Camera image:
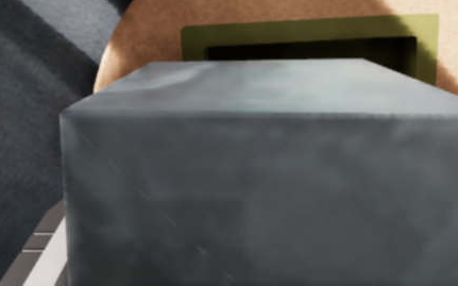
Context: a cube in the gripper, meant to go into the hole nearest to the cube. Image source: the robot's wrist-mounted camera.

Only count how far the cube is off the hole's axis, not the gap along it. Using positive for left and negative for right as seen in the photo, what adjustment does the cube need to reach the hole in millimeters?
-20.0 mm

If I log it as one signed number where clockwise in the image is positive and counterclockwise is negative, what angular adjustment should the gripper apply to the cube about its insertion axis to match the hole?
-2°
